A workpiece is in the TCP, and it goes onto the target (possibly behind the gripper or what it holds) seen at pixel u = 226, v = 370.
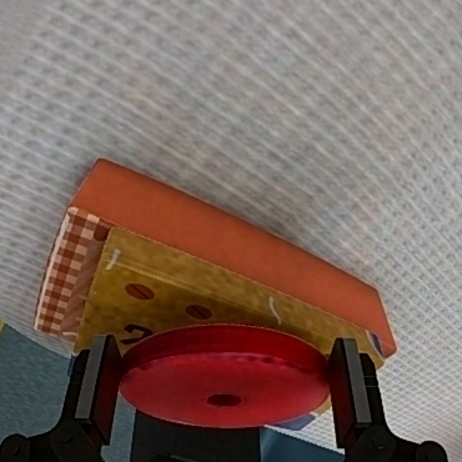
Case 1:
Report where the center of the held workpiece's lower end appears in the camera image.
(224, 373)
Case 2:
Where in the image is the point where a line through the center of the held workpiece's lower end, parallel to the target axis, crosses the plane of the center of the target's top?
(224, 348)
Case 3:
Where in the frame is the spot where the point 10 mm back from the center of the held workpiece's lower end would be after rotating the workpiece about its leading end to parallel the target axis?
(224, 392)
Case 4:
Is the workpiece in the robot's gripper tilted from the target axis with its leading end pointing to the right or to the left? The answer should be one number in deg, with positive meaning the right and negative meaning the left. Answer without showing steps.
1
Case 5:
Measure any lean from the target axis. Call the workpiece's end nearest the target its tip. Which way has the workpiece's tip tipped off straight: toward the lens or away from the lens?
Toward the lens, by 11°.
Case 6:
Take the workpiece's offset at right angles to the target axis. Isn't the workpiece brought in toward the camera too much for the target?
Yes
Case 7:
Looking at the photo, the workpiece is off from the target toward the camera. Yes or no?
Yes
